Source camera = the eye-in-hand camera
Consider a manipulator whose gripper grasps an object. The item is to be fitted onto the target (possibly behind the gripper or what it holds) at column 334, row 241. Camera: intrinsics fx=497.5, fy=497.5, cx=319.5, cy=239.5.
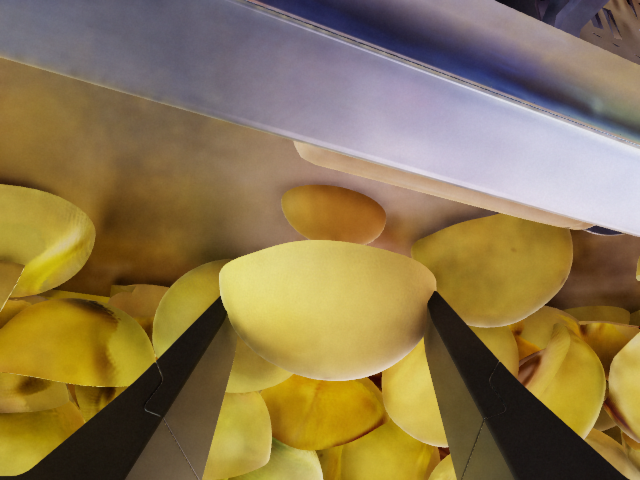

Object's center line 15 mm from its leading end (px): (331, 331)
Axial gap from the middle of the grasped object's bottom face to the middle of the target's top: 20.2 mm
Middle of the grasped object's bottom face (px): (329, 285)
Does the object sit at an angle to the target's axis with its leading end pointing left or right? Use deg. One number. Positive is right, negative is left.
-0.9
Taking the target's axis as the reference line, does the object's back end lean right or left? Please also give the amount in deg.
Right, 0.9°
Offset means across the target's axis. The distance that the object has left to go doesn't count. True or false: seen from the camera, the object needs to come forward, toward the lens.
False
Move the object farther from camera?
Yes
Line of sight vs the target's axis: 61.4°
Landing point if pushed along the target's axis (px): (329, 230)
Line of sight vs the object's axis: 68.3°
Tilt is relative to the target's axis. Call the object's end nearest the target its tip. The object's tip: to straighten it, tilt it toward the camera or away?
Away, by 1.9°.
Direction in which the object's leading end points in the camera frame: [-0.01, -0.89, 0.45]
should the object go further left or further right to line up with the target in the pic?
further right
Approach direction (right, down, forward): [0.00, -0.88, 0.48]
